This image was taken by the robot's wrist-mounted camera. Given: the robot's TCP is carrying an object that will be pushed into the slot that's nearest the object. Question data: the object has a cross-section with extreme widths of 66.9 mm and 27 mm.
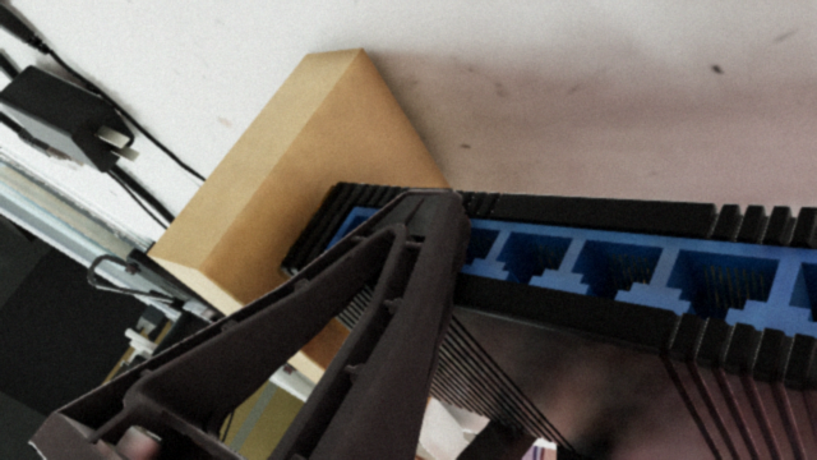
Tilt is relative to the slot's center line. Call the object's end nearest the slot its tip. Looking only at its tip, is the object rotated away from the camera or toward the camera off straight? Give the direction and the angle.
Away from the camera, 6°
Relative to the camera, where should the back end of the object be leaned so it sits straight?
Away from the camera
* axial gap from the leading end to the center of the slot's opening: 9.2 mm
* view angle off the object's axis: 43 degrees
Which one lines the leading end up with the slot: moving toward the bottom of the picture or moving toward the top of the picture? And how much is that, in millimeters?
down, 0.4 mm
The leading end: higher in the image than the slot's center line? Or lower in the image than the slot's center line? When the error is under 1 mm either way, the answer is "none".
none
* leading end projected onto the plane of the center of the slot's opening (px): (358, 290)
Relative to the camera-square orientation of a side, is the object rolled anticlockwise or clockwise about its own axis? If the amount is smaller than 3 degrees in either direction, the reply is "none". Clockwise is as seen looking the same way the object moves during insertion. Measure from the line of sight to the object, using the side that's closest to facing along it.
clockwise
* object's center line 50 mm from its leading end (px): (537, 336)
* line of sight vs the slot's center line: 48 degrees
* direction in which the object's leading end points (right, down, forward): [-0.69, -0.08, 0.71]
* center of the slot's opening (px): (371, 295)
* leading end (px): (382, 297)
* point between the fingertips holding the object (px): (511, 292)
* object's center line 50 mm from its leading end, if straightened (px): (548, 340)
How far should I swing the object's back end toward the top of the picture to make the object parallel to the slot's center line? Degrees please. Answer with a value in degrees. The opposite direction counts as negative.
0
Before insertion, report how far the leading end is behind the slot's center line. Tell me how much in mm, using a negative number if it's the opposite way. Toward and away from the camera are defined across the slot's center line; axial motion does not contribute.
-5.8
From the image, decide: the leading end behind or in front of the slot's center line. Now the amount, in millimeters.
in front, 5.8 mm
